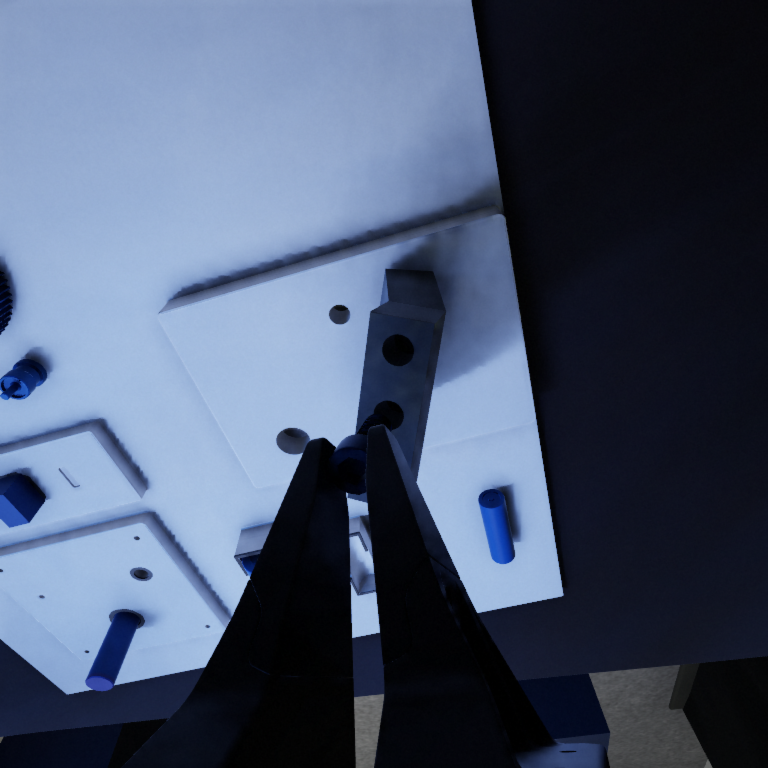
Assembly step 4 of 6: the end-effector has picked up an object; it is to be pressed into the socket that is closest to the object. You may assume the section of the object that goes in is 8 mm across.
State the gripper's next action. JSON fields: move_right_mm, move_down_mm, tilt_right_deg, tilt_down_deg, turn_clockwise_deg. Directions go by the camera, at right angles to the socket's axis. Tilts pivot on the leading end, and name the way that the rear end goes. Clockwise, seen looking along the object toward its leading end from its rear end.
{"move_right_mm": -1.7, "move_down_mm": 3.9, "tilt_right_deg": -3, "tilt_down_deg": -1, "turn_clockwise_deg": 0}
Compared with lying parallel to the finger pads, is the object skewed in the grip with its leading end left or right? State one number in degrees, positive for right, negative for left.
0.0
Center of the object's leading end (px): [378, 426]
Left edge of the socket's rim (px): [373, 414]
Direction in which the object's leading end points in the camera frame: [0.20, -0.30, 0.93]
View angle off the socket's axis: 24.5°
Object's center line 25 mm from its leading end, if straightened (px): [351, 463]
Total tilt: 2.6°
